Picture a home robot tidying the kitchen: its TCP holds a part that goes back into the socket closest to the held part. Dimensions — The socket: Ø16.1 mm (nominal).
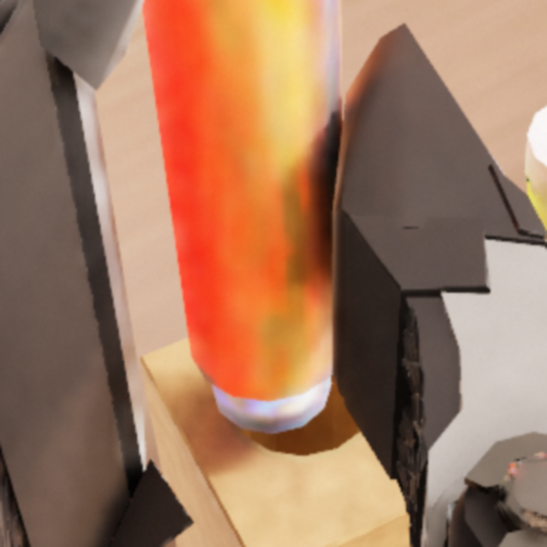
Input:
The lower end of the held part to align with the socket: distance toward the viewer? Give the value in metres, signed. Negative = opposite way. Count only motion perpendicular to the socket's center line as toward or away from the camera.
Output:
-0.0031
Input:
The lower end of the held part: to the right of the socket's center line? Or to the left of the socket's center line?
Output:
Left
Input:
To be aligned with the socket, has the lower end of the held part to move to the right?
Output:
Yes
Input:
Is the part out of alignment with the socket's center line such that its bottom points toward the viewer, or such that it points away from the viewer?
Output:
Toward
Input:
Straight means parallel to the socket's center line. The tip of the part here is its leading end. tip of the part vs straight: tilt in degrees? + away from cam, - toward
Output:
-5°
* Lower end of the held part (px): [271, 386]
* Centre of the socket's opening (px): [302, 391]
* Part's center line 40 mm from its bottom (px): [248, 72]
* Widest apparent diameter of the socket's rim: 149 px
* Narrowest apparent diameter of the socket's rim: 122 px
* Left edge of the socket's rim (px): [226, 395]
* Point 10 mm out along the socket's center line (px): [300, 336]
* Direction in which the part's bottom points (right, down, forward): [-0.01, 0.67, 0.74]
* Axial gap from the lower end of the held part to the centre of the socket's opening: 0.0057 m
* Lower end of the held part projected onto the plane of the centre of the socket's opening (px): [273, 417]
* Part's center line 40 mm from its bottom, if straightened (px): [252, 102]
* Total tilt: 5°
